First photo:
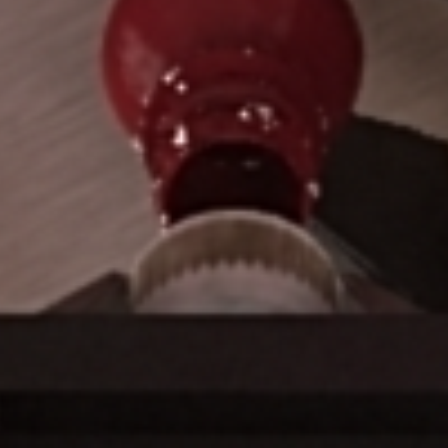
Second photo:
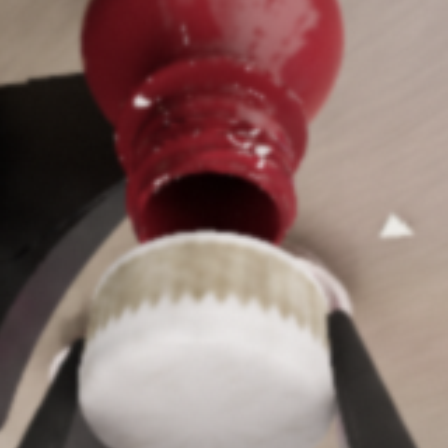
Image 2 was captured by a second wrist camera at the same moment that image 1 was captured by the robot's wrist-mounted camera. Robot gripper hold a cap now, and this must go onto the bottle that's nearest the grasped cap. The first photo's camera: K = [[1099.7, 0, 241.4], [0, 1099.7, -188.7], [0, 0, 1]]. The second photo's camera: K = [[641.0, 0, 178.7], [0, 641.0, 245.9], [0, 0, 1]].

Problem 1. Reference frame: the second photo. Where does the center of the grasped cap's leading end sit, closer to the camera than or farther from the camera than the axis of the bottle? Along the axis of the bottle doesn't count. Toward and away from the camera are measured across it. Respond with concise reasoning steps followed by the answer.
The second photo: leading end at [209, 317], bottle at [209, 225]
The first photo: leading end at [232, 297], bottle at [234, 200]
Let g be the gap along the axis, d the offset away from the second photo's camera, and s the offset to the right in the second photo
s ≈ 0.0 mm
In the second photo it looks 12.0 mm out along the axis: 0.71 g + 0.7 d = 12.0
In the first photo it looks 13.0 mm out along the axis: 0.55 g - 0.82 d - 0.17 s = 13.0
Solving: g = 19.6 mm, d = -2.7 mm
Final answer: closer
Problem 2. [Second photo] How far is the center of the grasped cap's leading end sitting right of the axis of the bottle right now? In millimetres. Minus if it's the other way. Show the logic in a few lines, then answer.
Leading end at [209, 317], bottle at [209, 225]
Gap along the axis ≈ 19.5 mm
Pushed straight on, it lands at [209, 212]
Its miss has a component of 0.2 px left
Scale that way ≈ 6.58 px/mm
Offset = 0.2 / 6.58 = 0.0 mm
Final answer: 0.0
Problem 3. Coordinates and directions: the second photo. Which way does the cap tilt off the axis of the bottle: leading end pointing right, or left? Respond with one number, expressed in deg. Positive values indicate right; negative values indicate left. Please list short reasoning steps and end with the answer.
Leading end at [209, 317]
10 mm back along its center line: [206, 381]
If it were straight, that would be at [208, 385]
The difference has a component of 2.3 px left
At about 8.41 px/mm, that's 2.3 / 8.41 = 0.3 mm
Its rear end leans asin(0.3 / 10) = 2° that way, so its leading end points right
Final answer: 2
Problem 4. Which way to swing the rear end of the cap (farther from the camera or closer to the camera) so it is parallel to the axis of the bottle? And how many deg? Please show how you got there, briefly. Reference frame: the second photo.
If it were straight, the cap would be seen about 54° from end-on
It's seen about 49° from end-on
Its rear end leans 54 - 49 = 5° closer to the camera, so its leading end points farther from the camera
Final answer: 5° farther
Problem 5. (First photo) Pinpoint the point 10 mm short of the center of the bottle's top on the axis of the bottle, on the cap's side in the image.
[235, 239]
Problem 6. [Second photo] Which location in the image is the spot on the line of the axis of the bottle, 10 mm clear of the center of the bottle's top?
[209, 275]
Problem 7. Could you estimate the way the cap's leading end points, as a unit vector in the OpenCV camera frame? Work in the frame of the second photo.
[0.07, -0.67, 0.74]
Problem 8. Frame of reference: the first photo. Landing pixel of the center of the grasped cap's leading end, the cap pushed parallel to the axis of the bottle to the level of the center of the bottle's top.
[231, 215]
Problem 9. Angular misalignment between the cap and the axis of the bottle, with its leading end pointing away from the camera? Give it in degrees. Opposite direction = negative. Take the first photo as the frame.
-5
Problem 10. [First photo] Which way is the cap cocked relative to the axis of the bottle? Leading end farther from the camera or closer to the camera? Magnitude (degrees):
5° closer
